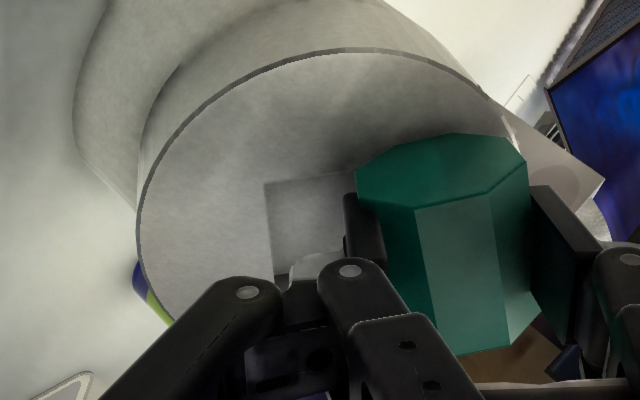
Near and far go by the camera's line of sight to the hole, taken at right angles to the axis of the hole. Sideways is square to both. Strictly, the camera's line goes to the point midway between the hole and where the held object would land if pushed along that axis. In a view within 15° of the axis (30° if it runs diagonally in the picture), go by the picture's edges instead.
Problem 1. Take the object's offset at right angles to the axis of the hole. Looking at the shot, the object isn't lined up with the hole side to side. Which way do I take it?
Left
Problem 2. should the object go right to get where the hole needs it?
no
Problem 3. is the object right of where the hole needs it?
yes
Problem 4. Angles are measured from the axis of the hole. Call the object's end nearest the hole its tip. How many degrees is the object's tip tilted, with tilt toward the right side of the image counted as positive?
5°
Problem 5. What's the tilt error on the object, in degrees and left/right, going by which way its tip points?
5° right
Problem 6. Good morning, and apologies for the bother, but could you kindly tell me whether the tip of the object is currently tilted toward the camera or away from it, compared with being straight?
Away
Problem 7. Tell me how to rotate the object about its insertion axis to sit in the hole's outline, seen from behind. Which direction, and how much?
Clockwise, 9 degrees
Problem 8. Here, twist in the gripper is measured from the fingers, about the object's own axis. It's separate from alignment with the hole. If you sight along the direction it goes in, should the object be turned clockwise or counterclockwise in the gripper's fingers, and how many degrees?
Clockwise, 11 degrees
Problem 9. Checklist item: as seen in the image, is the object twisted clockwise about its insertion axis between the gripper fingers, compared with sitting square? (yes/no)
No
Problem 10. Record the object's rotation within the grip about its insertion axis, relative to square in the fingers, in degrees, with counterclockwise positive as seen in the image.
+11°
